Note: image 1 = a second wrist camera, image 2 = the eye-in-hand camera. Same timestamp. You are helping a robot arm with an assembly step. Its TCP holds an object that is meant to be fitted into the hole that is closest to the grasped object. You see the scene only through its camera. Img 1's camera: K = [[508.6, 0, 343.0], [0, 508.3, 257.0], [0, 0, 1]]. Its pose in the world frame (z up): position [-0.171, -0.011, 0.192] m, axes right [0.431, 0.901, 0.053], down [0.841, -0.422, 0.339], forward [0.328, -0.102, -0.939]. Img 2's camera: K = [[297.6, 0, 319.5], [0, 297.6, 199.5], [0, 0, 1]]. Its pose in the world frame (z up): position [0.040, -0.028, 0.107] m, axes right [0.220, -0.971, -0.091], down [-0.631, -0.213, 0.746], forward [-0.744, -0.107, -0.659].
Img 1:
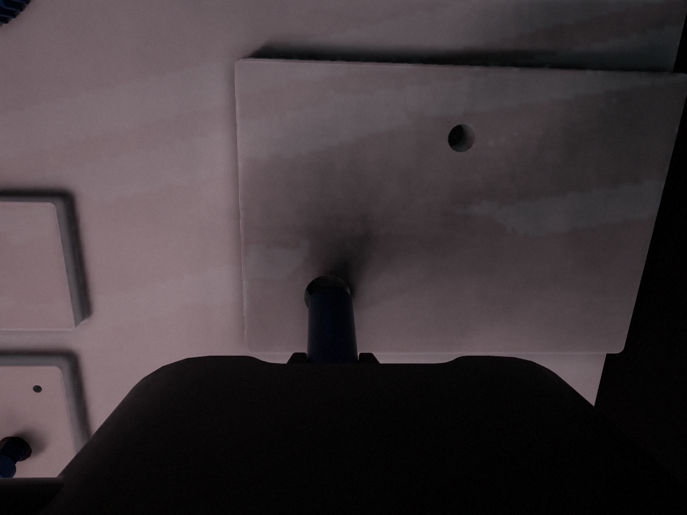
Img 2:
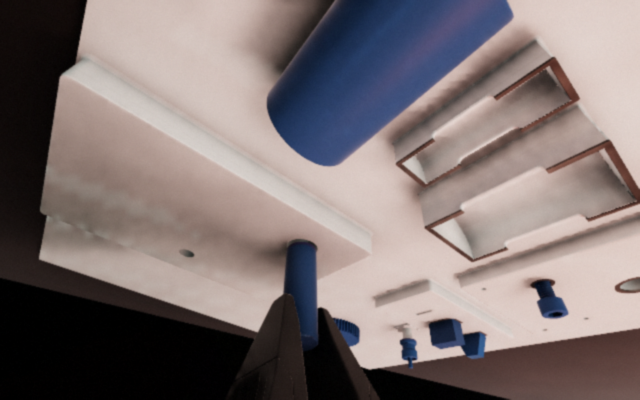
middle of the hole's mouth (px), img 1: (327, 296)
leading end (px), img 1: (330, 303)
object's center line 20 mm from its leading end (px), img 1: (331, 338)
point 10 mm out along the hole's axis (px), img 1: (328, 308)
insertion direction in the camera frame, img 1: [-0.05, -0.34, 0.94]
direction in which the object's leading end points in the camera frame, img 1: [-0.04, -0.49, 0.87]
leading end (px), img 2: (301, 250)
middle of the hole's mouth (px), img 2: (302, 247)
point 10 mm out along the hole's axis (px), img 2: (299, 264)
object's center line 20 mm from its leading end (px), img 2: (300, 283)
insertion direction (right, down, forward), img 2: [0.09, -0.75, 0.66]
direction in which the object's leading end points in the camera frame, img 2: [-0.03, -0.66, 0.75]
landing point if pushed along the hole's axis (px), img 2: (302, 246)
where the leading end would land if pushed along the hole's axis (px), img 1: (330, 300)

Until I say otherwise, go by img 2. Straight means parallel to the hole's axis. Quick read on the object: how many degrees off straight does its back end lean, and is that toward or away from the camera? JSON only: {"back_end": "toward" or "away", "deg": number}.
{"back_end": "toward", "deg": 8}

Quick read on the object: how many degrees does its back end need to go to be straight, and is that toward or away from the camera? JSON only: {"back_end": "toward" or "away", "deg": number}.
{"back_end": "away", "deg": 8}

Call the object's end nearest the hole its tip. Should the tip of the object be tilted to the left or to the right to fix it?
The tip should be tilted to the right.

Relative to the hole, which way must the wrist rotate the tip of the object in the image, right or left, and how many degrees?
Right, 6 degrees

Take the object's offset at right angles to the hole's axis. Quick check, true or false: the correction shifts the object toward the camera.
False

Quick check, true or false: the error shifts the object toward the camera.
True

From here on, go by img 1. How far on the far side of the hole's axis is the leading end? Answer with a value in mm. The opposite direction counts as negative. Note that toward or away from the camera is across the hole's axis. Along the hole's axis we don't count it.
1.6
